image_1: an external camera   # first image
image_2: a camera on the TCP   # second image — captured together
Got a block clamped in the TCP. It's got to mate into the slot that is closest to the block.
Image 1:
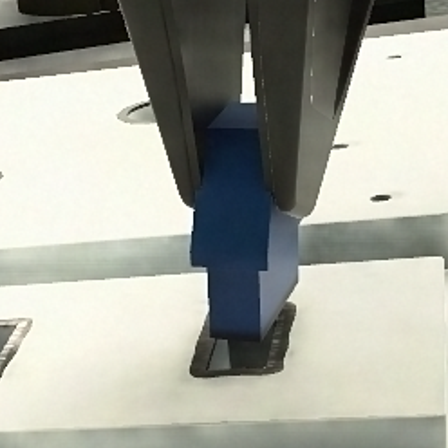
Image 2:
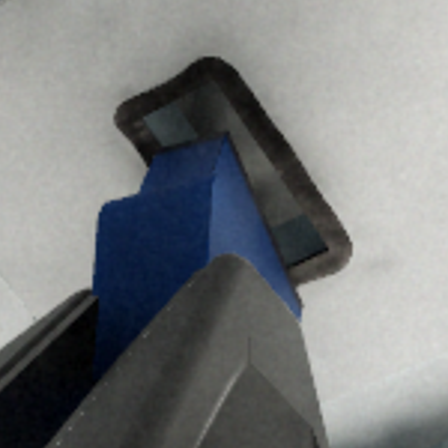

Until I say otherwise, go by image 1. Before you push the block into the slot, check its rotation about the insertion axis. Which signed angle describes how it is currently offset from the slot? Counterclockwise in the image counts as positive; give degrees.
-10°
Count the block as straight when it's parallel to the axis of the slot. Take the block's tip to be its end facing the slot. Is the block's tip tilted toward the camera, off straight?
No.
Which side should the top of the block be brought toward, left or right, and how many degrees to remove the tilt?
Left, 3°
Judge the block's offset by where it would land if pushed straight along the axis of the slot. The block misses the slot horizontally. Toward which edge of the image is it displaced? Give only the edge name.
right
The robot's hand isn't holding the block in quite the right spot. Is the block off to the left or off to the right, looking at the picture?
It's off to the right.
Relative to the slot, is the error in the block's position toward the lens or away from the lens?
Away from the lens
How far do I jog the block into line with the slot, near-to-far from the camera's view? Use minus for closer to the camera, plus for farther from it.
-1.9 mm
